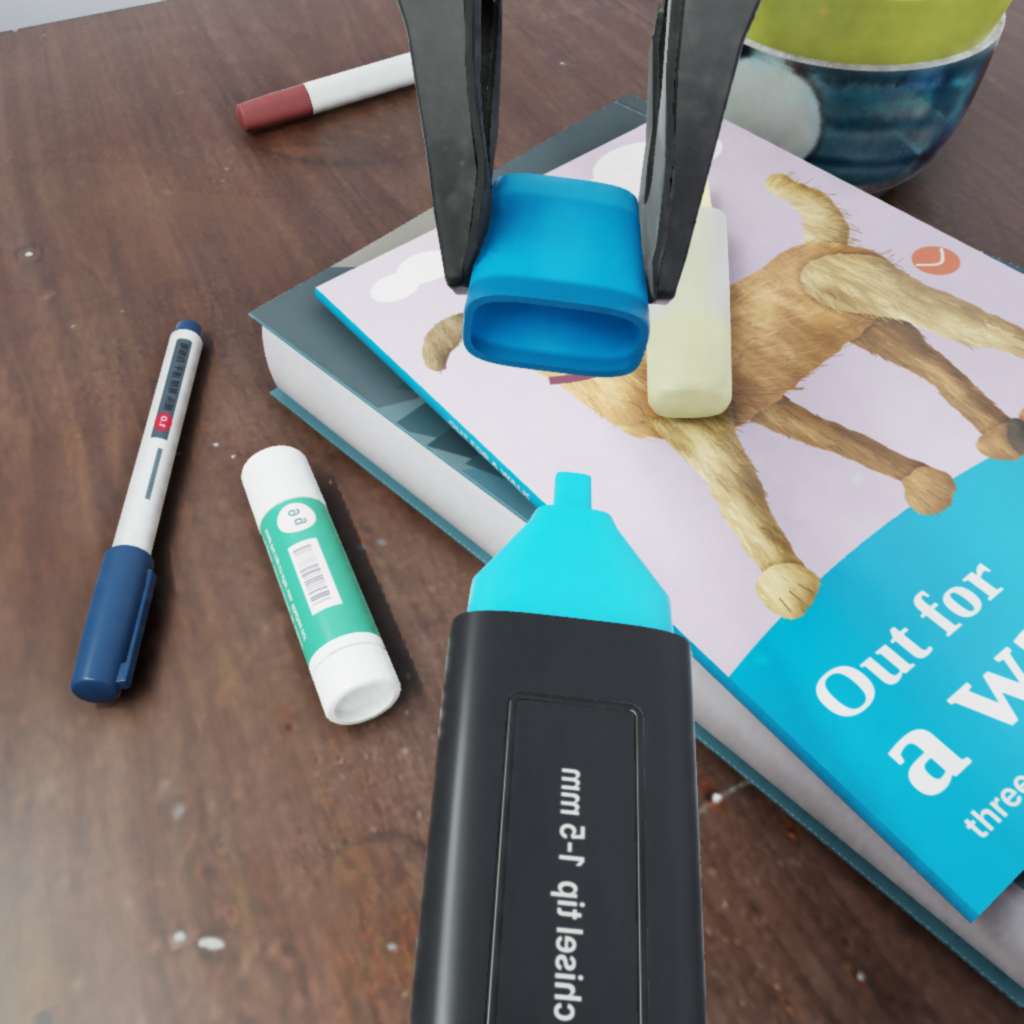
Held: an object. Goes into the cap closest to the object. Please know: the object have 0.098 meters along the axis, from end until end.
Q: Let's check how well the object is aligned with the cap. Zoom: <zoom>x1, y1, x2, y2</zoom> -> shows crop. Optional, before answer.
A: <zoom>270, 170, 880, 780</zoom>
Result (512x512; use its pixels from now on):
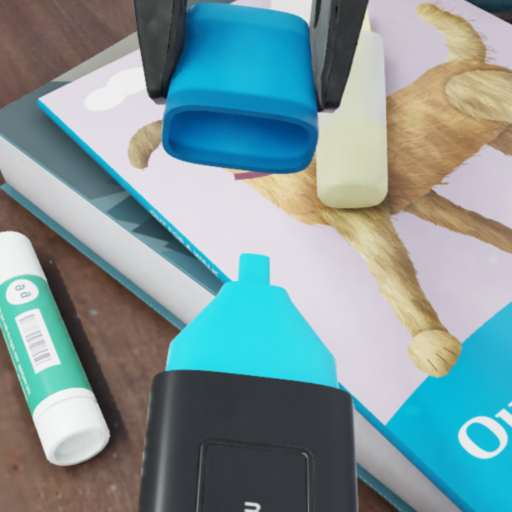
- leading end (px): (254, 254)
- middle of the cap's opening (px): (239, 140)
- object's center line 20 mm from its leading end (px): (250, 366)
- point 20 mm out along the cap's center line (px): (233, 225)
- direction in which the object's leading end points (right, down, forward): [0.06, -0.80, 0.59]
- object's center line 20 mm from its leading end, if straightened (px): (250, 363)
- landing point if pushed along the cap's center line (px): (258, 143)
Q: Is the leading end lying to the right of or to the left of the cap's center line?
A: right
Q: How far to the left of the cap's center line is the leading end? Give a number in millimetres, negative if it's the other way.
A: -3.4
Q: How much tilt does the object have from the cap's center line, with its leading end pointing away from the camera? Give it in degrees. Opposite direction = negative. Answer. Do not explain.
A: -2
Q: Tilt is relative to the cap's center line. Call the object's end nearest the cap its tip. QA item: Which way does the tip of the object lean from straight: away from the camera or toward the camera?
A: The tip leans 2° toward the camera.
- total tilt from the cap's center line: 2°
